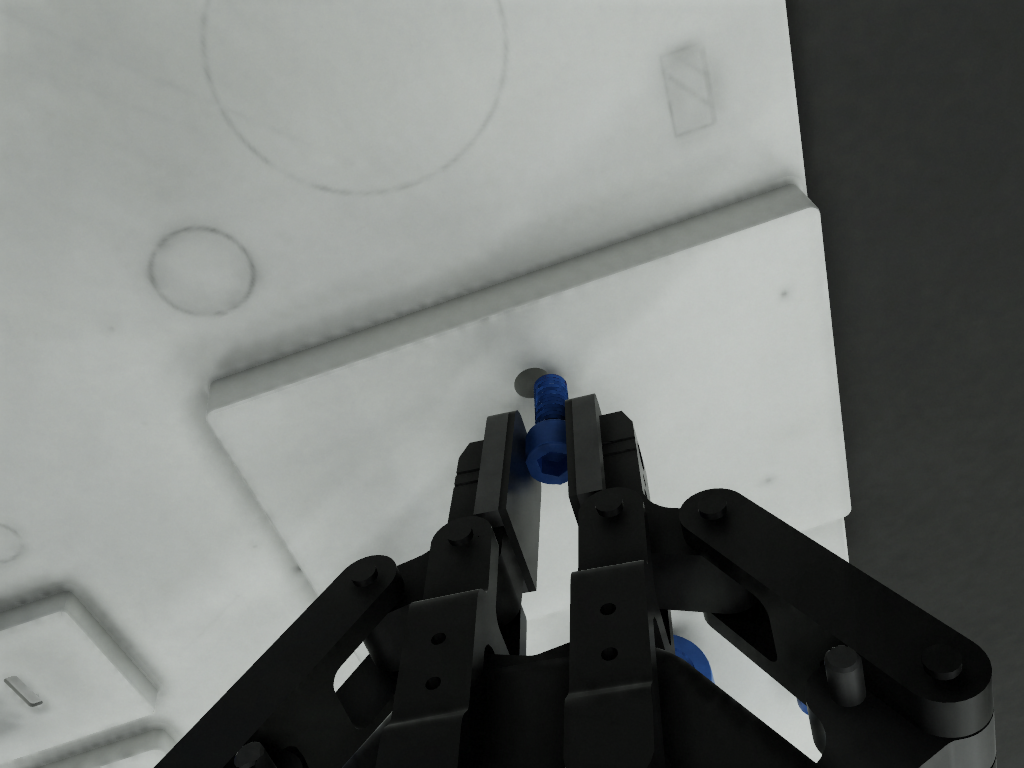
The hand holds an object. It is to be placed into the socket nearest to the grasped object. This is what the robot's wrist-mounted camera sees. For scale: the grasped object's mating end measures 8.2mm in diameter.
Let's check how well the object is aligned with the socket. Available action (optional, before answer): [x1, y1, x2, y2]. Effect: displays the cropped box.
[480, 350, 630, 500]
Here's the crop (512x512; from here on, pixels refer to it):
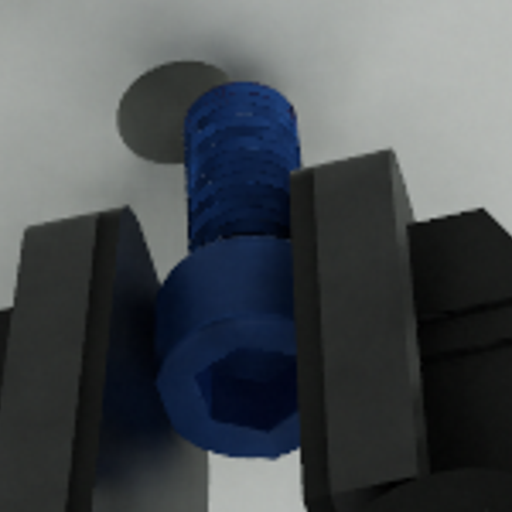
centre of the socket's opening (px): (179, 114)
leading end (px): (239, 122)
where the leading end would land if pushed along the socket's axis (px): (234, 105)
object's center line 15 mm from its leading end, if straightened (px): (282, 250)
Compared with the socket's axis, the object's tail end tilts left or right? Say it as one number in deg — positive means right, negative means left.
-9
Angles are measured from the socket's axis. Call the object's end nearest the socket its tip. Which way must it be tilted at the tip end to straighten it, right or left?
left
